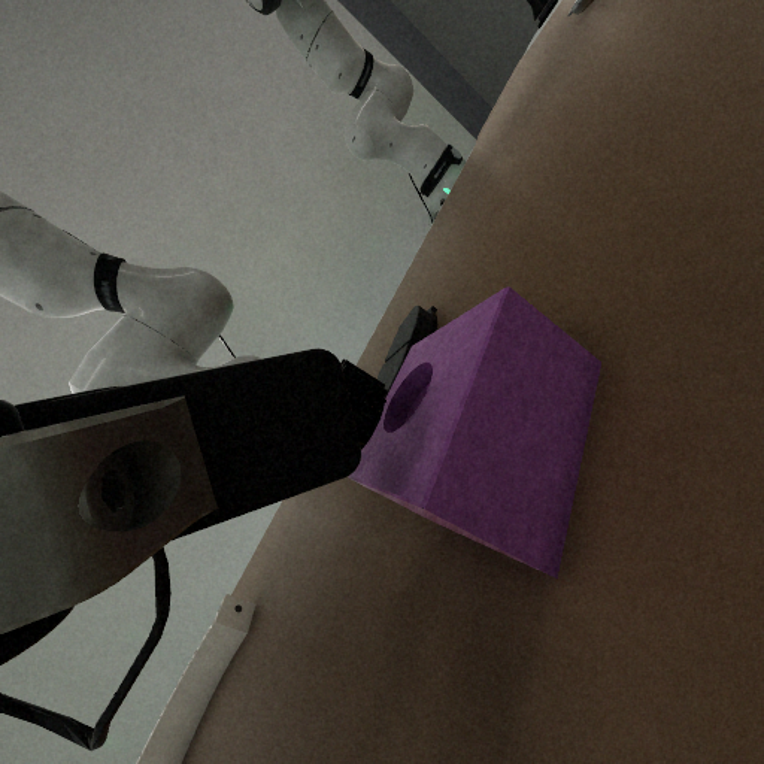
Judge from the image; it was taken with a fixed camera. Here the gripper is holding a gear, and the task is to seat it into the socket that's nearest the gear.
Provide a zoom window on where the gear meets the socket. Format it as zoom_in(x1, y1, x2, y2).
zoom_in(240, 360, 580, 700)
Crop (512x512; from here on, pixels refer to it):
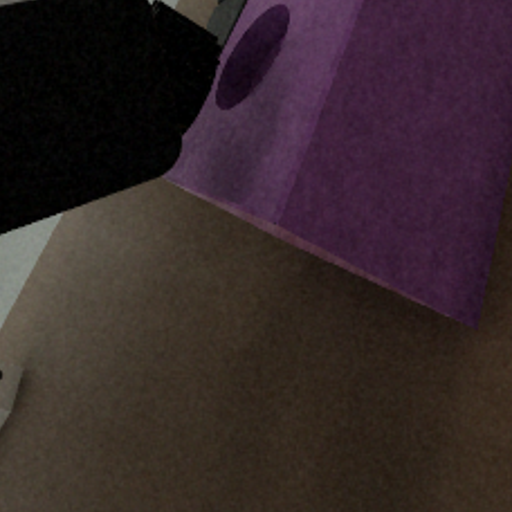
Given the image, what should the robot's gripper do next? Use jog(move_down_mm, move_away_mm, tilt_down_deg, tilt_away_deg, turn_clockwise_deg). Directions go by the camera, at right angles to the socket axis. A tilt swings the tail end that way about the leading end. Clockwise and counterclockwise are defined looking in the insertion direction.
jog(-11.2, 13.5, 0, 5, 0)
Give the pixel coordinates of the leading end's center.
[183, 97]
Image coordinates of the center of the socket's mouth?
[250, 55]
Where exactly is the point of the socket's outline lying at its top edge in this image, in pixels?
[281, 3]
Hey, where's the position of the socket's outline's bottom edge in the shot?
[218, 108]
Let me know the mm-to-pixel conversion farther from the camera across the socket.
1.9
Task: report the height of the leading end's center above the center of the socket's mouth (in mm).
10.2
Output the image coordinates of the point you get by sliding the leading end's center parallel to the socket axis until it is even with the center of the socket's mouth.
[240, 130]
